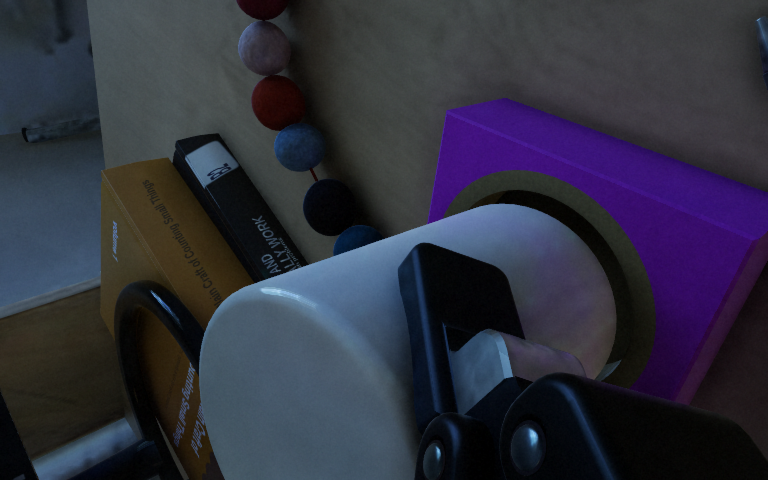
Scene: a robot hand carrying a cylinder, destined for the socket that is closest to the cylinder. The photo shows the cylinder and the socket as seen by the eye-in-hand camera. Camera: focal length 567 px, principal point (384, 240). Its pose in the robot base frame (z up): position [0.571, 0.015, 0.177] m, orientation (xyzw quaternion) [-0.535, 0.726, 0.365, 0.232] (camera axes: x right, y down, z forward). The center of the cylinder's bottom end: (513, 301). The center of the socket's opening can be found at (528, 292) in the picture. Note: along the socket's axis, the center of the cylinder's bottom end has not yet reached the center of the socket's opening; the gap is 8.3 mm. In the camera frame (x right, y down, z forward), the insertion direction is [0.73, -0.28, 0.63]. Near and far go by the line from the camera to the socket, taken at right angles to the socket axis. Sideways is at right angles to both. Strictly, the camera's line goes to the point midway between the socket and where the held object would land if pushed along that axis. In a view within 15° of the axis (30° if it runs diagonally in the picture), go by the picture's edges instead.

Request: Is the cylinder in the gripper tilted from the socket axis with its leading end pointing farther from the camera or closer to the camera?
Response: Farther

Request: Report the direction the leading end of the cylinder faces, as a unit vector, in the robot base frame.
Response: [-0.02, 0.17, -0.98]

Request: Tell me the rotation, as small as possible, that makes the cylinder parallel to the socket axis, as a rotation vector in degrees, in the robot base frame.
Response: [-10, -1, 0]

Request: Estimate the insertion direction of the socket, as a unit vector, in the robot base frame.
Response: [0.00, 0.00, -1.00]

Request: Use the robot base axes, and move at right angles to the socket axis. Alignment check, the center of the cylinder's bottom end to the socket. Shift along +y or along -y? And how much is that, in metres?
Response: 0.0001 m +y

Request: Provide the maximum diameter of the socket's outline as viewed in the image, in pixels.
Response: 218

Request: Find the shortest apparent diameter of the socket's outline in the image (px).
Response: 163

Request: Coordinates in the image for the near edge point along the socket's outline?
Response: (609, 244)

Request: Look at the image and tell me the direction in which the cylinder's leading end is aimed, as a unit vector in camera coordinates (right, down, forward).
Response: [0.62, -0.23, 0.75]

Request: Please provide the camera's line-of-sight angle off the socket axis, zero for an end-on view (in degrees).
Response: 41

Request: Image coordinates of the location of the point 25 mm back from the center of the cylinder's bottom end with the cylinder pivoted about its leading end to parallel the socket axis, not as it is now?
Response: (462, 332)

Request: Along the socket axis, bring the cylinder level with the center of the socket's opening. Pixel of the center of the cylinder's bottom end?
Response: (528, 292)

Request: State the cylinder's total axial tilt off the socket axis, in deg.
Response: 10
